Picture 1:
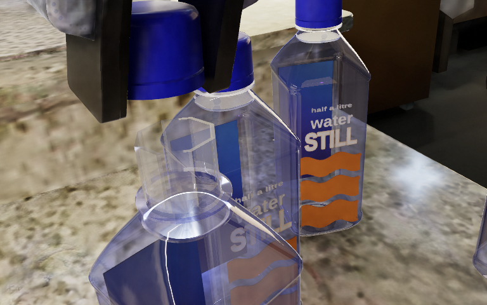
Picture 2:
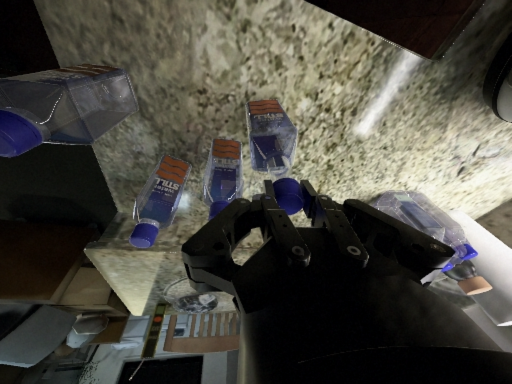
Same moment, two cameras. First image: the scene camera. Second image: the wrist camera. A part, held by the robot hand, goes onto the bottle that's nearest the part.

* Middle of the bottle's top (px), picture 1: [175, 134]
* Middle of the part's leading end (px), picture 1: [152, 83]
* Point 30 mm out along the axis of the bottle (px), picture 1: [161, 38]
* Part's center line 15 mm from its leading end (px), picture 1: [147, 33]
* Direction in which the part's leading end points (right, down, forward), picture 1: [0.02, 0.91, 0.41]
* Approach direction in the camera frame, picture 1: [0.07, 0.88, 0.48]
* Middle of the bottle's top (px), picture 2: [281, 175]
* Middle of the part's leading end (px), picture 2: [284, 189]
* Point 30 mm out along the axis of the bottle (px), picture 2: [287, 194]
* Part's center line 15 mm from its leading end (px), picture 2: [286, 200]
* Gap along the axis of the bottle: 15.6 mm
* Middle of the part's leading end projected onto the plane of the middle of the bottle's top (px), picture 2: [281, 180]
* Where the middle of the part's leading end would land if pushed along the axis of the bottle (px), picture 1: [159, 130]
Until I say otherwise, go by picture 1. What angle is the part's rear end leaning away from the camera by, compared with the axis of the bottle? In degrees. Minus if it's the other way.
4
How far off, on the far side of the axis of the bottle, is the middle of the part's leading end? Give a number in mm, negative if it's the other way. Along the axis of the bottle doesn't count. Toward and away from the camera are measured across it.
5.0
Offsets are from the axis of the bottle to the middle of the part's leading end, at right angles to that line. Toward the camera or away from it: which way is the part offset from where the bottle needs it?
Away
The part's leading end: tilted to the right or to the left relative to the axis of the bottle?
Left
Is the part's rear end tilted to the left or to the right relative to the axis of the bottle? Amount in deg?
3 degrees right
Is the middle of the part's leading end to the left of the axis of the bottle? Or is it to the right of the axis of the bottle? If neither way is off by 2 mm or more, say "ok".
Left
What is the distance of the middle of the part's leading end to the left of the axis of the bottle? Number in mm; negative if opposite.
4.5
